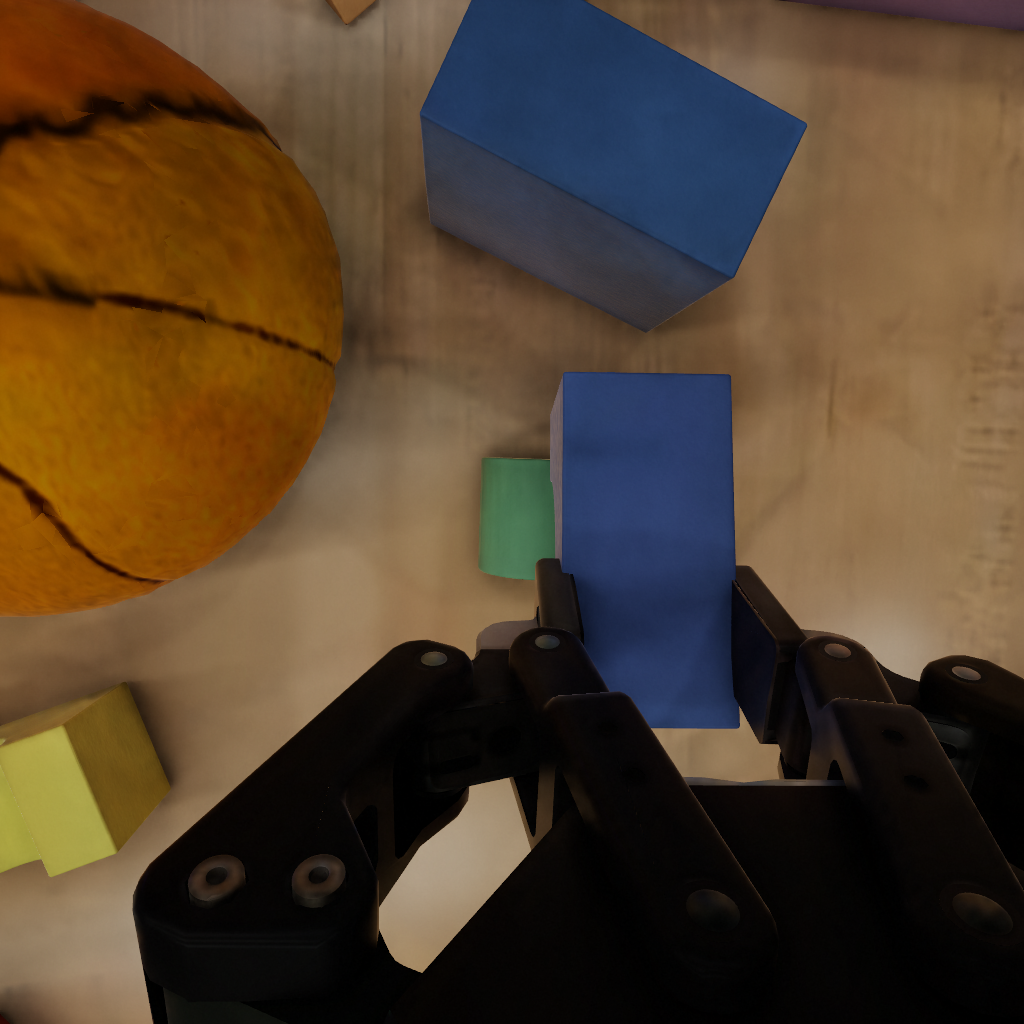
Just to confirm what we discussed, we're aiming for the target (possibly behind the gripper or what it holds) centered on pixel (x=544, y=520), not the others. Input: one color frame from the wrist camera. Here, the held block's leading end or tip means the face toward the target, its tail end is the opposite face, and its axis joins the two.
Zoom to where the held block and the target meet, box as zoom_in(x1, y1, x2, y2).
zoom_in(340, 300, 820, 780)
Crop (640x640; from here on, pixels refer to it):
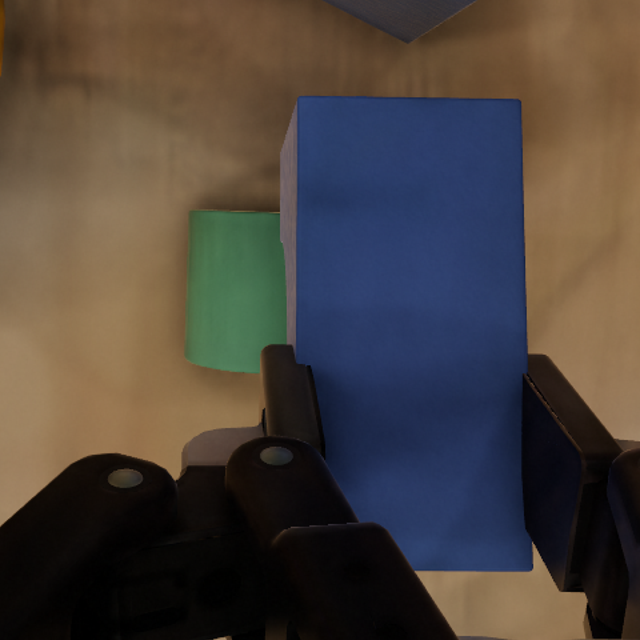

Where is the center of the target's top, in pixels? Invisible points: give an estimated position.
x=272, y=294

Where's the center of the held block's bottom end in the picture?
x=372, y=339

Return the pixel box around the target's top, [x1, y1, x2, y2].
[244, 213, 301, 373]

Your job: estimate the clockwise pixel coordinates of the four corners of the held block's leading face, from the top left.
x=279, y=151, x=462, y=153, x=469, y=535, x=278, y=535

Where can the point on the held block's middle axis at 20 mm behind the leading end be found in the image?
x=392, y=334

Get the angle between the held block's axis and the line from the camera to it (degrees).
10

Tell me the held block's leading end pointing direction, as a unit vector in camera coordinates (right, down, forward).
[-0.03, 0.11, 0.99]

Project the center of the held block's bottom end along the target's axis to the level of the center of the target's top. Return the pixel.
x=347, y=324

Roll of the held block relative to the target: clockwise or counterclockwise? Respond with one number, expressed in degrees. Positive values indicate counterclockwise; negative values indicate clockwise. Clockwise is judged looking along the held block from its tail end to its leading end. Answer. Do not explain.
0

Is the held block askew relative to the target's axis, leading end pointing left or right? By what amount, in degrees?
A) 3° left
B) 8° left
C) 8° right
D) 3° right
D

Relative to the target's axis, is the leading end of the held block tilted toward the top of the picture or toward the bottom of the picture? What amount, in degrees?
11° down

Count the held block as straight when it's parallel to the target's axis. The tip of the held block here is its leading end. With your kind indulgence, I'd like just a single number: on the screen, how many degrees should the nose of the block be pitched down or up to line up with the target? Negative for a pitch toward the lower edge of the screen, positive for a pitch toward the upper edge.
+11°

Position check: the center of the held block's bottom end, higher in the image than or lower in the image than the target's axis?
lower
